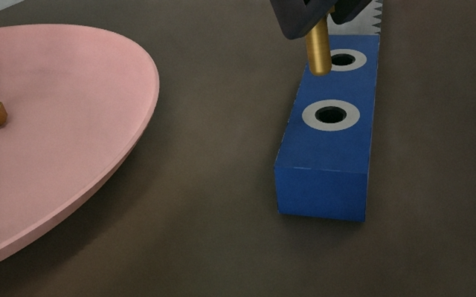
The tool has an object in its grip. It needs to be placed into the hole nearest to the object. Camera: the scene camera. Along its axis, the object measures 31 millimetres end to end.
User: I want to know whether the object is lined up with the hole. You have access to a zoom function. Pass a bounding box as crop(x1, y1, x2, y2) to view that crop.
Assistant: crop(240, 10, 400, 170)
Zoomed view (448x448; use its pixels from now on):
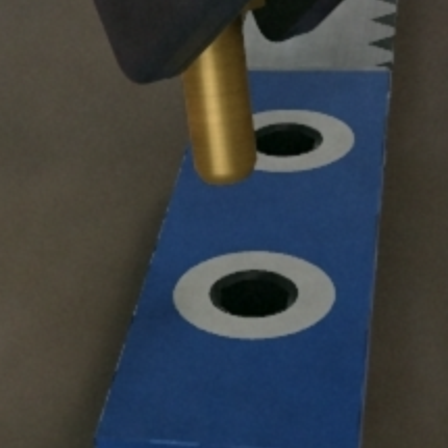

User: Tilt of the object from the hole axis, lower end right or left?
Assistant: right

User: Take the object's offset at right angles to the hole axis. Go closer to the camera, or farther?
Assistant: Closer.

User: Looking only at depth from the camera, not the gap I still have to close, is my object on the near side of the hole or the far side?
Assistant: It's on the far side.

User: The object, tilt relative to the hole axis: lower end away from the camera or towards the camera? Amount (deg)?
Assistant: towards, 11 deg

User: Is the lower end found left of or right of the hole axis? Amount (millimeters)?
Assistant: left, 3 mm
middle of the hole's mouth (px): [252, 293]
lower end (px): [227, 177]
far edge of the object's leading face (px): [228, 168]
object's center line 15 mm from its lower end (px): [213, 62]
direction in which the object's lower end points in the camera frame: [0.19, 0.89, 0.42]
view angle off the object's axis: 72 deg
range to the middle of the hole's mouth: 18.3 cm
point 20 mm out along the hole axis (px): [253, 158]
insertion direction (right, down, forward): [0.11, 0.79, 0.60]
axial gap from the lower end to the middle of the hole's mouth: 15 mm
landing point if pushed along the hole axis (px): [228, 277]
